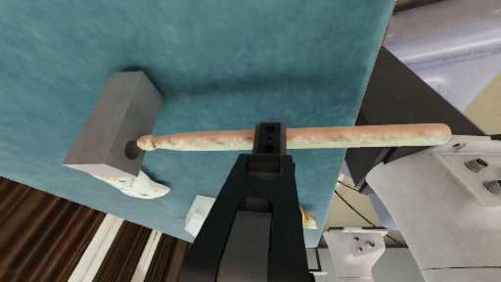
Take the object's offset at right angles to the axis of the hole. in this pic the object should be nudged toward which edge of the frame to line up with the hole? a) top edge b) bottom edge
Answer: b
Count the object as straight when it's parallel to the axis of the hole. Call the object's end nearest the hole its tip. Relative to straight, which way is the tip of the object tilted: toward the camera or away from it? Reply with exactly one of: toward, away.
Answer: away
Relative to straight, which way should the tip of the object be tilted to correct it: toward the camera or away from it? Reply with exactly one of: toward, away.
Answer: toward
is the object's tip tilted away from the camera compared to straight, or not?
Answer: yes
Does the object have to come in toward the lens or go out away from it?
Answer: in
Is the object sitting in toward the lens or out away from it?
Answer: out
